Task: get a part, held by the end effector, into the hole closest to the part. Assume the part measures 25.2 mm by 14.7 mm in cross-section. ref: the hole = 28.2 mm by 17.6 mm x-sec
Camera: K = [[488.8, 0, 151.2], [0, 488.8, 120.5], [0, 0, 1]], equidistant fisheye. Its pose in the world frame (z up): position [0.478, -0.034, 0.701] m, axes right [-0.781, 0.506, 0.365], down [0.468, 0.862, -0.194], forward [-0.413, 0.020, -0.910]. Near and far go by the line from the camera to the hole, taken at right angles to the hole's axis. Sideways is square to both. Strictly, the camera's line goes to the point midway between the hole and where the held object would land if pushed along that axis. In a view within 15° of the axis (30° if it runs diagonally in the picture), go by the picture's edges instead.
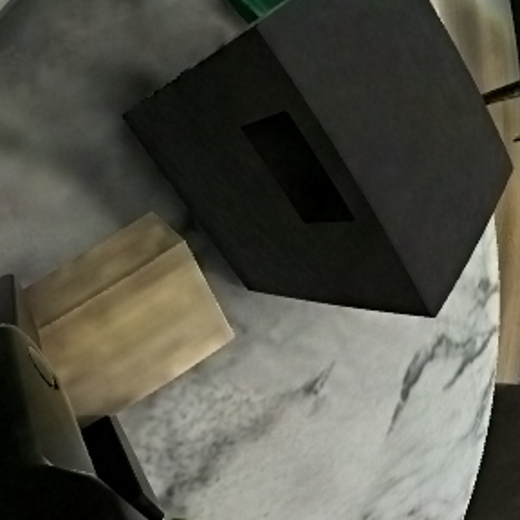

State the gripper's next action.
Swing the part's rear end 9° down in the image and 8° closer to the camera, pivoting on its leading end. Roll it 18° counterclockwise, as seen from its rear end. Shift the part 0.2 cm farther from the camera. Then slide it straight in.
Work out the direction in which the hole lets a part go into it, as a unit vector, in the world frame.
[-1.00, -0.09, 0.00]
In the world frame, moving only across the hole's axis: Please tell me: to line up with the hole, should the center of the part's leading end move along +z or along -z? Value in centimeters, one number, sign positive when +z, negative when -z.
-0.2
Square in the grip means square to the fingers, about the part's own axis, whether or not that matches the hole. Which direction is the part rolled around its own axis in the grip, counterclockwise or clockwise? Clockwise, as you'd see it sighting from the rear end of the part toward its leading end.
Clockwise
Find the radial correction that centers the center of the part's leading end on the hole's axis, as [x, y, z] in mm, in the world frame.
[0.0, 0.3, -1.7]
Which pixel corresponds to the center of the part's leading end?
(194, 275)
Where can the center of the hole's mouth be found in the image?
(296, 172)
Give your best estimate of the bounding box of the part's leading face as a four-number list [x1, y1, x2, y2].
[151, 209, 236, 337]
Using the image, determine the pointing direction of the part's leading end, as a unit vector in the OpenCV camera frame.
[0.84, -0.49, 0.24]
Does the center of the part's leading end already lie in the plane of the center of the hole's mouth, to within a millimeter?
No
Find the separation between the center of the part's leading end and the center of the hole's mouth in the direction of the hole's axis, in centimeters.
3.3
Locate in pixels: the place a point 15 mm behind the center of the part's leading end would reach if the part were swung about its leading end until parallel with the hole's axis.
(134, 329)
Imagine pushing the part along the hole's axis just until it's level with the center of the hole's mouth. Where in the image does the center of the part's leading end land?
(300, 170)
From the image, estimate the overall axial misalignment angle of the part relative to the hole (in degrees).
12
